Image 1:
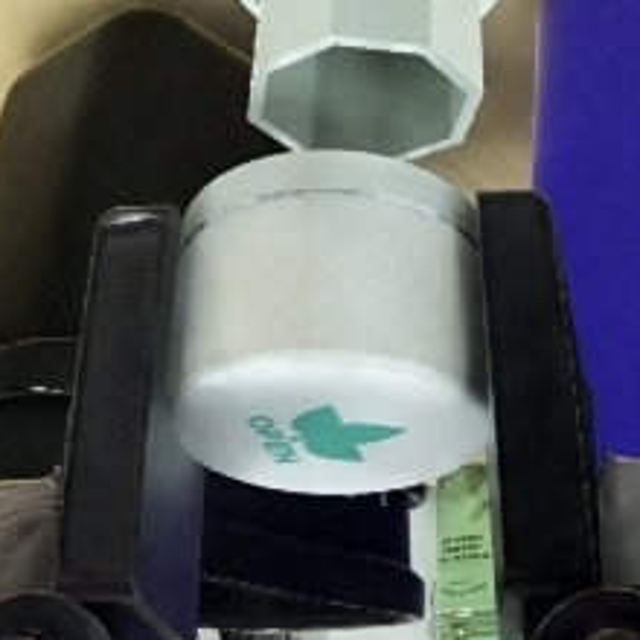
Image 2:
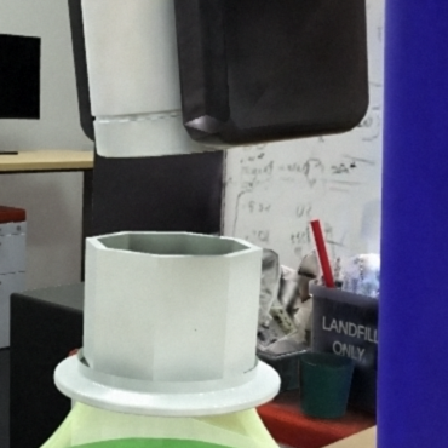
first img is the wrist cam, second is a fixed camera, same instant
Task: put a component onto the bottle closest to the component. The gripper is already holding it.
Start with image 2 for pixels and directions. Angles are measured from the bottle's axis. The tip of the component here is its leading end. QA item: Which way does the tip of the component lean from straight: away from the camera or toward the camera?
The tip leans 2° away from the camera.
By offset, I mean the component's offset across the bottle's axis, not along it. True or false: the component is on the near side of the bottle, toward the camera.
True
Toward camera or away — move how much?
0.9 mm away from the camera.
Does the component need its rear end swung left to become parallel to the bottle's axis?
No
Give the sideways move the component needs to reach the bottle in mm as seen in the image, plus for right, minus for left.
-4.0 mm
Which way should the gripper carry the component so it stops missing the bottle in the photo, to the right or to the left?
It should carry it to the left.
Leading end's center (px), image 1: (333, 243)
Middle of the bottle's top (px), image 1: (361, 106)
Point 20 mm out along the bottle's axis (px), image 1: (356, 287)
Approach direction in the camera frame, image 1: [0.01, -0.82, 0.58]
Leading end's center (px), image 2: (207, 142)
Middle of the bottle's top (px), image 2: (172, 243)
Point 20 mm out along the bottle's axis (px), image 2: (179, 95)
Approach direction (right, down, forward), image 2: [-0.03, 0.97, 0.23]
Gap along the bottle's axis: 13.9 mm
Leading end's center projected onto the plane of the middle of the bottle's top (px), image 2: (201, 245)
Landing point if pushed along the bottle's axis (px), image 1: (338, 123)
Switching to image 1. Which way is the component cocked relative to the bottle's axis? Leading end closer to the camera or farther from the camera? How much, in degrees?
Farther, 8 degrees
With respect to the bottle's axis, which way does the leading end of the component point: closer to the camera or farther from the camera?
Farther
